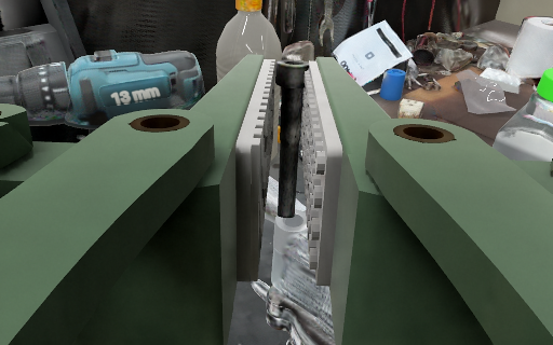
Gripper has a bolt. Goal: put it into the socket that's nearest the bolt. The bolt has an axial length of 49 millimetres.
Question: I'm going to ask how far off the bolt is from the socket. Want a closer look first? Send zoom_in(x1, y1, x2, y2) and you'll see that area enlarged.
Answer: zoom_in(220, 130, 350, 260)
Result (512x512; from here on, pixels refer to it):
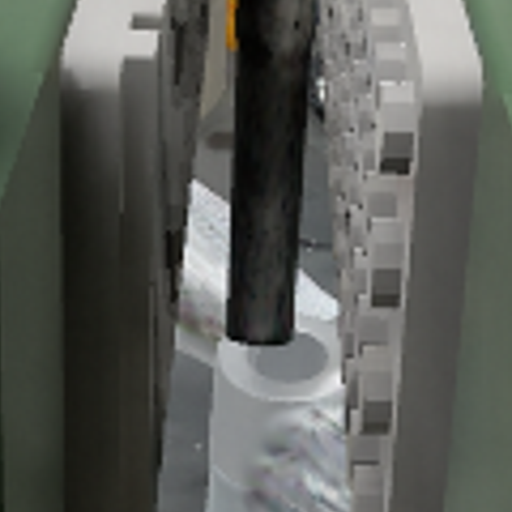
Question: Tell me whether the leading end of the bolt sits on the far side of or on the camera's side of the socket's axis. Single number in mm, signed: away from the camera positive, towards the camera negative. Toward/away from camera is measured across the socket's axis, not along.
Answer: -2.9
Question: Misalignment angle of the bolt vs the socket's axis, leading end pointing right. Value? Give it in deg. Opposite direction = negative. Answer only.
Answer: +0.8
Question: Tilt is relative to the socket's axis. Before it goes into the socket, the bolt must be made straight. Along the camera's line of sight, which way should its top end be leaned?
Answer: Toward the camera
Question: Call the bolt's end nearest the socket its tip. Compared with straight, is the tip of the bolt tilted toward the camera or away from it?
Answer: The tip is tilted 3.7° toward the camera.
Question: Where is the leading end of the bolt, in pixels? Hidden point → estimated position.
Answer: [259, 340]
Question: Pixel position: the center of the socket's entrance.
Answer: [287, 354]
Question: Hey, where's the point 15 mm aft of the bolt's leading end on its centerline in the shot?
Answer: [267, 178]
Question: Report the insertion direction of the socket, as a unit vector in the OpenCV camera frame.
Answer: [-0.04, 0.83, 0.56]
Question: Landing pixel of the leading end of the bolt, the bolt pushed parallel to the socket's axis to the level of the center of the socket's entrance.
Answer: [256, 374]
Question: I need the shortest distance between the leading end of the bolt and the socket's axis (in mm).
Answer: 3.7
